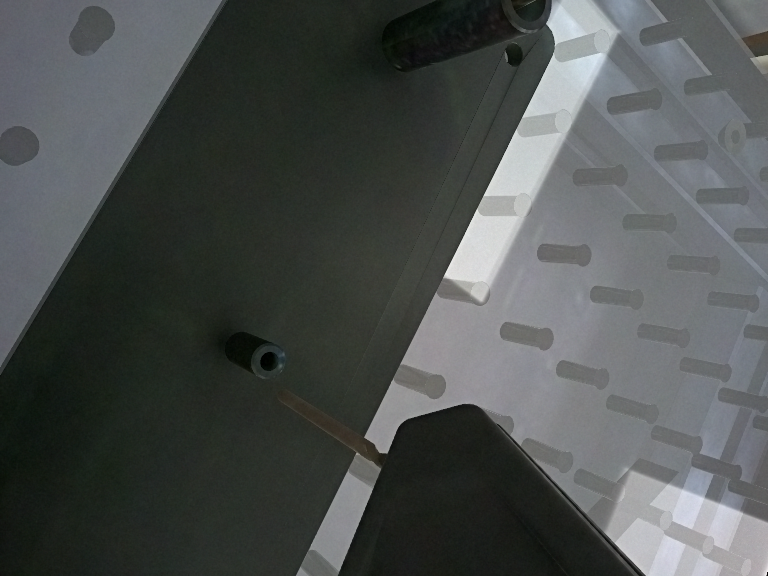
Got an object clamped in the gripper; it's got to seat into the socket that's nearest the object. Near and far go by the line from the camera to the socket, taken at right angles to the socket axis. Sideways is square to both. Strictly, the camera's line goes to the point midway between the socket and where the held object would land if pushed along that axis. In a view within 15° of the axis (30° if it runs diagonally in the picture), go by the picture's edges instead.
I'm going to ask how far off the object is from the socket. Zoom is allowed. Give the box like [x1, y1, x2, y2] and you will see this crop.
[240, 320, 360, 440]
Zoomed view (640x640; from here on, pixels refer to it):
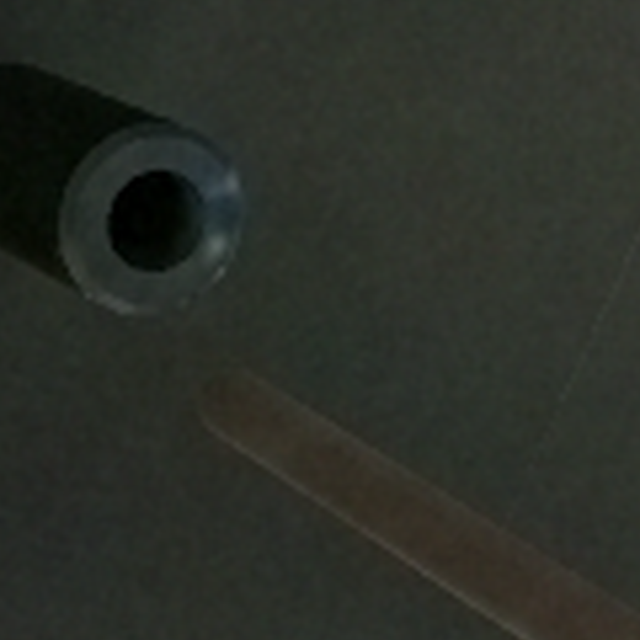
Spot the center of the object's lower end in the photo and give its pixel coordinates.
(228, 400)
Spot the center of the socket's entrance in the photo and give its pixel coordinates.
(156, 221)
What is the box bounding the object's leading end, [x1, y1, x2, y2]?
[196, 366, 261, 434]
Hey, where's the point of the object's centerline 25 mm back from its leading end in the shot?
(584, 631)
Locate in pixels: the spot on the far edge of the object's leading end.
(256, 414)
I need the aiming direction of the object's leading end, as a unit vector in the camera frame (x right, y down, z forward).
[-0.51, -0.12, 0.85]
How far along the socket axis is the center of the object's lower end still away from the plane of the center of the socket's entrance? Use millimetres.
1.6 mm
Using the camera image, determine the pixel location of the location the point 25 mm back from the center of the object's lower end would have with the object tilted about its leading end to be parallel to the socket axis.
(586, 596)
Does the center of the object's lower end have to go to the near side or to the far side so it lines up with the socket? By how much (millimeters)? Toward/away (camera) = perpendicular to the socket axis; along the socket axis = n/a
Near side, 4.5 mm
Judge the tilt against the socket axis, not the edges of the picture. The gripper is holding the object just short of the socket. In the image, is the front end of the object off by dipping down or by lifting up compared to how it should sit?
up
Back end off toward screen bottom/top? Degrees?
Toward screen bottom, 2°
